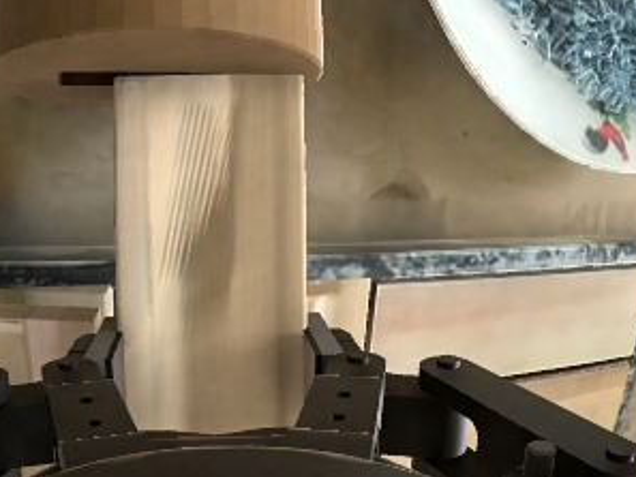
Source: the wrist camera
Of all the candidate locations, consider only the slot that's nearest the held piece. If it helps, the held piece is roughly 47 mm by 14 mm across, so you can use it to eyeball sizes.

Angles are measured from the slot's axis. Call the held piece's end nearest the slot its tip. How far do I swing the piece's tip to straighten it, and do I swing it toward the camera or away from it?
1.9°, away from the camera
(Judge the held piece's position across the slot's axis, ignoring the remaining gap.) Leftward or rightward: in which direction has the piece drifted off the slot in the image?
Rightward
